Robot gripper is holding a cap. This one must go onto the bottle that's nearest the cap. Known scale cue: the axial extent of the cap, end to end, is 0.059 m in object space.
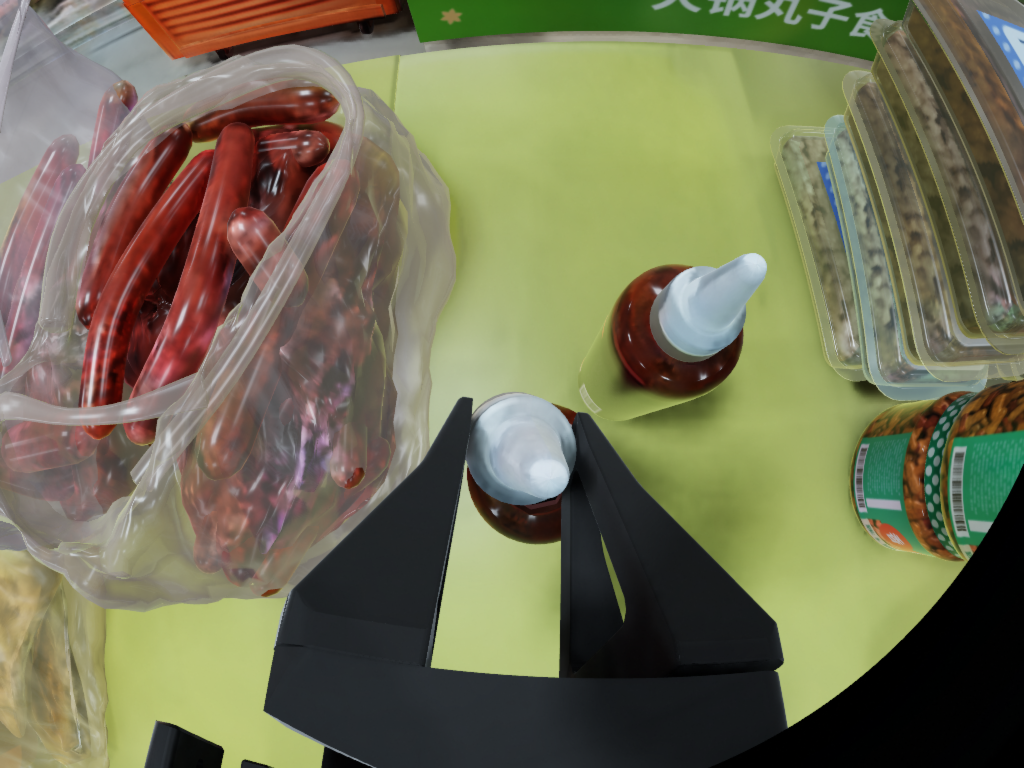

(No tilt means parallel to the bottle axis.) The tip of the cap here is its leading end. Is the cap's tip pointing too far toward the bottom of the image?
No

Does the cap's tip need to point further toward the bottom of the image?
Yes

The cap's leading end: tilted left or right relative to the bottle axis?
left

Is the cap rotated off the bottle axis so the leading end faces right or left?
left

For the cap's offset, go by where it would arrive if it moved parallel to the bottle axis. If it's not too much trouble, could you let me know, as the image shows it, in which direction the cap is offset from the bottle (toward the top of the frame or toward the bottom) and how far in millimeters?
Toward the top of the frame, 9.3 mm
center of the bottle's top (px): [536, 475]
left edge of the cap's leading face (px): [462, 443]
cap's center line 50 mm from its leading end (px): [542, 472]

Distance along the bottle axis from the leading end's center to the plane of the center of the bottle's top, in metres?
Unclear from nearly end-on: about 0.0000 to 0.0160 m. A look from the side would settle it.
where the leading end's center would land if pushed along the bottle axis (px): [515, 443]
